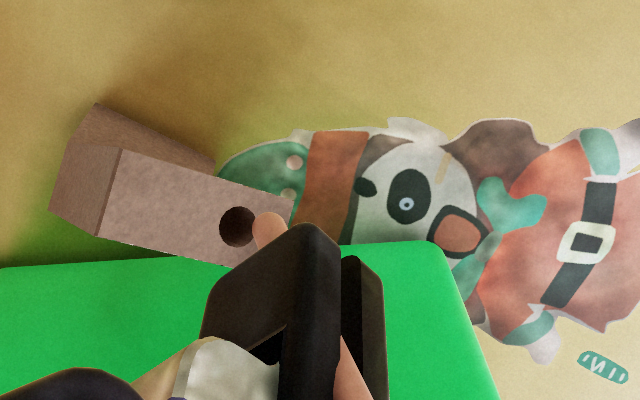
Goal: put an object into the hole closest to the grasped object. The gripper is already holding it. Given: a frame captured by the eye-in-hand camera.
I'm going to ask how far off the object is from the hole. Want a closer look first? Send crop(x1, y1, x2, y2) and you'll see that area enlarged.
crop(220, 150, 330, 260)
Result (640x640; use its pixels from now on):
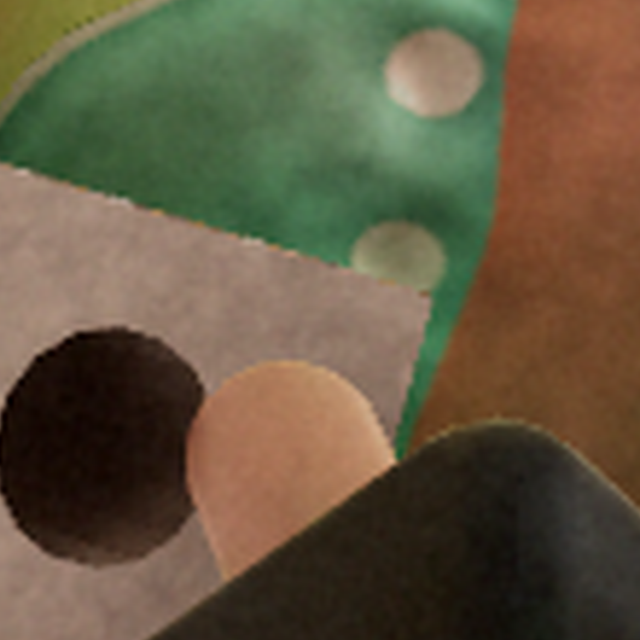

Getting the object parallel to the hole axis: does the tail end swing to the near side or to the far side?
Far side

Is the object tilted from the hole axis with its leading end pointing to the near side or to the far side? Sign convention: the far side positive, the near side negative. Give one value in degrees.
10

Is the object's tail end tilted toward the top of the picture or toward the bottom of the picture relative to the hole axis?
Down

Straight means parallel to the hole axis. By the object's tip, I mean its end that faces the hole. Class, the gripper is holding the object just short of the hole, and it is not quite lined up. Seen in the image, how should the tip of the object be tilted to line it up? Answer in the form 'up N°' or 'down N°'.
down 20°

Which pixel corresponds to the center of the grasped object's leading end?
(272, 430)

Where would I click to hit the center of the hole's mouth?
(106, 447)

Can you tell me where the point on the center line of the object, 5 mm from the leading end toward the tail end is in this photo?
(302, 499)

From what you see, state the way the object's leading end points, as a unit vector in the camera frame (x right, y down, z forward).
[-0.25, -0.37, 0.89]

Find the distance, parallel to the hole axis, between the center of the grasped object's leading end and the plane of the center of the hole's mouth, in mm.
10.9 mm

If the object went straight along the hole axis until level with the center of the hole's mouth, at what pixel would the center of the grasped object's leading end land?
(122, 390)
